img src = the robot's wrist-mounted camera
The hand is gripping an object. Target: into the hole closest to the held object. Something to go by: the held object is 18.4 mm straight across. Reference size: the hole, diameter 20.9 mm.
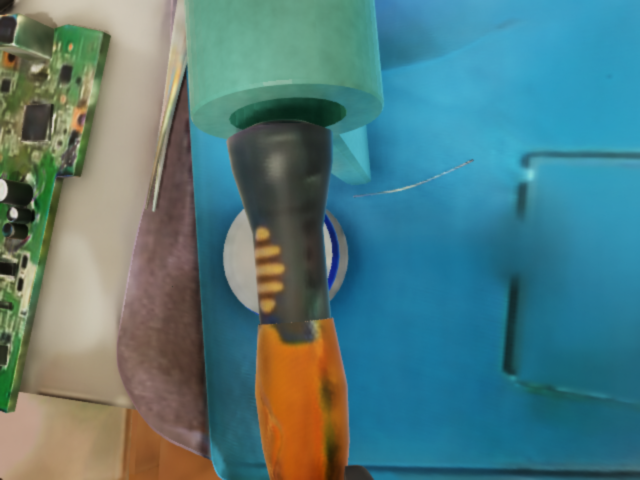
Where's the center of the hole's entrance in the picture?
(288, 117)
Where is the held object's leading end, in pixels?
(279, 127)
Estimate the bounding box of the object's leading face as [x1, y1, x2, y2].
[231, 113, 325, 139]
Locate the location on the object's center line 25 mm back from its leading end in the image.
(291, 271)
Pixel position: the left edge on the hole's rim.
(229, 121)
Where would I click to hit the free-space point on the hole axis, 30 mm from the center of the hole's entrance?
(301, 284)
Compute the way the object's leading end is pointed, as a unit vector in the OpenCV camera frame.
[-0.09, -0.99, 0.09]
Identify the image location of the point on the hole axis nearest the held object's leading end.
(289, 131)
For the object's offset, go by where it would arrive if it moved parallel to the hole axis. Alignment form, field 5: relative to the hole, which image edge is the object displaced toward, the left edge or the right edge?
Left edge
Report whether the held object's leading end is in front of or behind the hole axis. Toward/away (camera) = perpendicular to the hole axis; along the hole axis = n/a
In front
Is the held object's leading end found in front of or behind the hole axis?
In front
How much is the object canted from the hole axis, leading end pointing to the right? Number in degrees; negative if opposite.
-1
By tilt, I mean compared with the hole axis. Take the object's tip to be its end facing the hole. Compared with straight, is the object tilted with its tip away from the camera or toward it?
It's tilted with its tip toward the camera.
